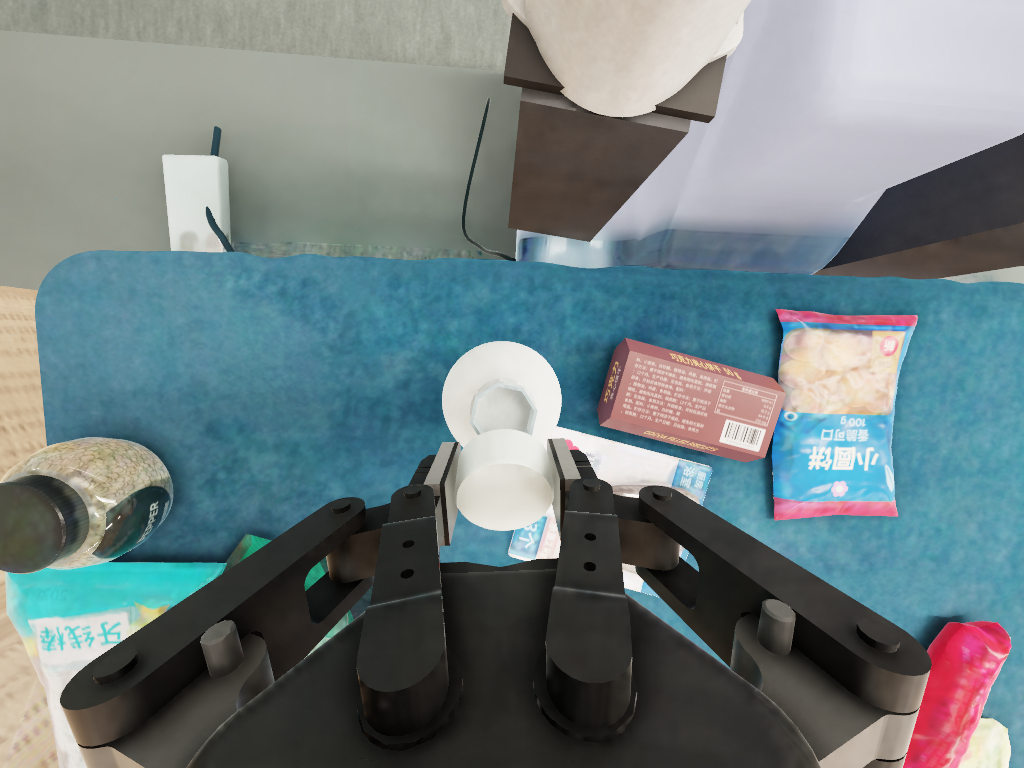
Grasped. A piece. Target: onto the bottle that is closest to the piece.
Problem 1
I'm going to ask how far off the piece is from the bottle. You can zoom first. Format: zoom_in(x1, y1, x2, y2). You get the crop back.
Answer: zoom_in(400, 340, 590, 530)
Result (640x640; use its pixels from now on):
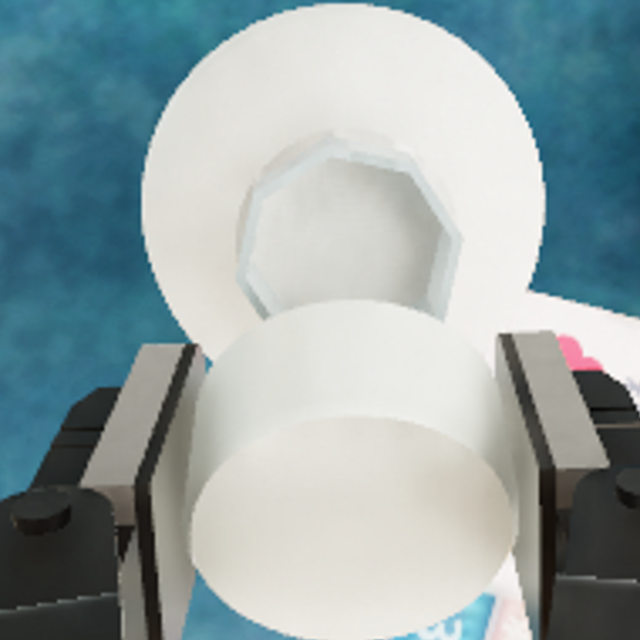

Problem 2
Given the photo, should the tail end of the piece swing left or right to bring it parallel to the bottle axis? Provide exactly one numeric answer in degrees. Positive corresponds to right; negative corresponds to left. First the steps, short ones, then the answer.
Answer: Leading end at x=349, y=422
10 mm back along its center line: x=351, y=485
If it were straight, that would be at x=351, y=450
The difference has a component of 0.3 px right
At about 9.09 px/mm, that's 0.3 / 9.09 = 0.0 mm
Its tail end leans asin(0.0 / 10) = 0° that way
=> 0

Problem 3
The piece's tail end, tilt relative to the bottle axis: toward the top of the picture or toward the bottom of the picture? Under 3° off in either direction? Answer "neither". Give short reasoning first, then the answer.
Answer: Leading end at x=349, y=422
10 mm back along its center line: x=351, y=485
If it were straight, that would be at x=351, y=450
The difference has a component of 37.4 px toward the bottom of the picture
At about 8.81 px/mm, that's 37.4 / 8.81 = 4.2 mm
Its tail end leans asin(4.2 / 10) = 25° that way, so its leading end points toward the top of the picture
=> down

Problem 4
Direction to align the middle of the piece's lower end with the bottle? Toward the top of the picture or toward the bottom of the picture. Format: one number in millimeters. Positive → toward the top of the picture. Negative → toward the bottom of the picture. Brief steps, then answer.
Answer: Leading end at x=349, y=422, bottle at x=349, y=259
Gap along the axis ≈ 19.8 mm
Pushed straight on, it lands at x=346, y=375
Its miss has a component of 115.5 px toward the bottom of the picture
Scale that way ≈ 7.42 px/mm
Offset = 115.5 / 7.42 = 15.6 mm
=> 15.6

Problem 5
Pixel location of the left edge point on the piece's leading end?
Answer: x=195, y=424

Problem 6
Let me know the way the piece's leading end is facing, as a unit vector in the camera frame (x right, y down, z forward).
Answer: [-0.04, -0.51, 0.86]
